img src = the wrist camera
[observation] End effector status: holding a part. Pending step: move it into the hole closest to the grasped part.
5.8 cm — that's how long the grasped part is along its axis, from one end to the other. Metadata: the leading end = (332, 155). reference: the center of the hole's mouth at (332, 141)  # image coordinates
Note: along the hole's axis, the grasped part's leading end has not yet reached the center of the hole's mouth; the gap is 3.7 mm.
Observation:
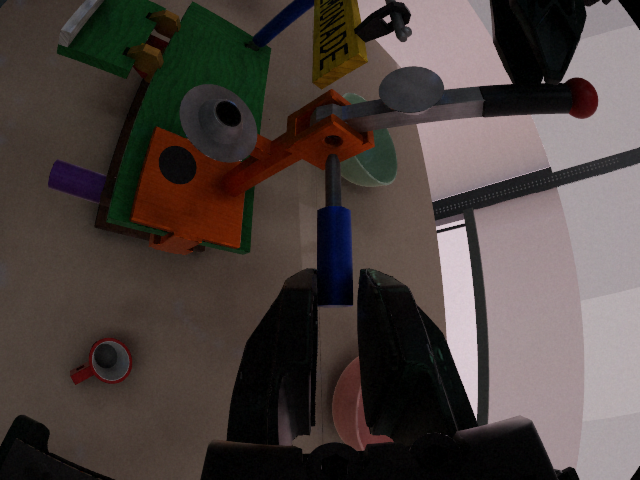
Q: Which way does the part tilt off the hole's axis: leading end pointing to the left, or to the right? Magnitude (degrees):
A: 0°
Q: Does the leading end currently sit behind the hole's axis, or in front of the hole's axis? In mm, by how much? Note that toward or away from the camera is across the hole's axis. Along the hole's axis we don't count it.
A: 4.7 mm behind
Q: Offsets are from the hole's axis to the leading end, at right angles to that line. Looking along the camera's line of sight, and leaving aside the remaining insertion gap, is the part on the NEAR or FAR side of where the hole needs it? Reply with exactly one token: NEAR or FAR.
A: FAR
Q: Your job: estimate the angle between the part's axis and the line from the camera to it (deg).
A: 57
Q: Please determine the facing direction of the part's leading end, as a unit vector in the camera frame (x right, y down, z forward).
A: [0.00, -0.96, 0.29]
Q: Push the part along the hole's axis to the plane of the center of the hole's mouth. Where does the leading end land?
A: (332, 148)
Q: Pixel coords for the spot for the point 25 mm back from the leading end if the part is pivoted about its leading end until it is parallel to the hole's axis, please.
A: (333, 213)
